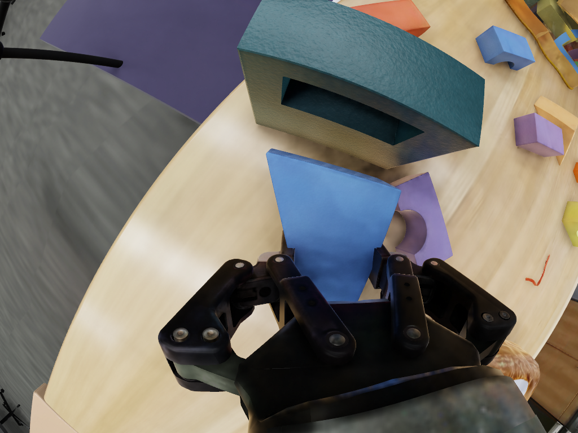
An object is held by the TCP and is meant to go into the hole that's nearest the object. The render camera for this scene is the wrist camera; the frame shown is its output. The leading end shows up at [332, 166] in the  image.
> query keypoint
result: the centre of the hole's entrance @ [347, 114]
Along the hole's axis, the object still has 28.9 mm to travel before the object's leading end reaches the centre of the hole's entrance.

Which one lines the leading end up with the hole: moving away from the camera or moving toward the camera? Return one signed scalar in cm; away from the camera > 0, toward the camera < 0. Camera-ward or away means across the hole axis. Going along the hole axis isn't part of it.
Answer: -1.04

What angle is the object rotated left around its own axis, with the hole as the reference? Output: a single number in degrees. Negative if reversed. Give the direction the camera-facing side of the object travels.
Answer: -1.9

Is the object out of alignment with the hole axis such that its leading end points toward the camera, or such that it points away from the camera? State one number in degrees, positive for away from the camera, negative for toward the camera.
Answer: -14.4

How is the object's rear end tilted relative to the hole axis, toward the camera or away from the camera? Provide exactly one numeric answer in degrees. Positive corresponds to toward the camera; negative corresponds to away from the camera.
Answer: -14.4
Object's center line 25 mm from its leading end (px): [320, 207]
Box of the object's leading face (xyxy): [266, 147, 402, 190]
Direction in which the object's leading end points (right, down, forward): [0.25, -0.92, -0.29]
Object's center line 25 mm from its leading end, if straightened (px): [319, 208]
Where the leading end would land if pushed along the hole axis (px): [346, 120]
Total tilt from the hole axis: 14.5 degrees
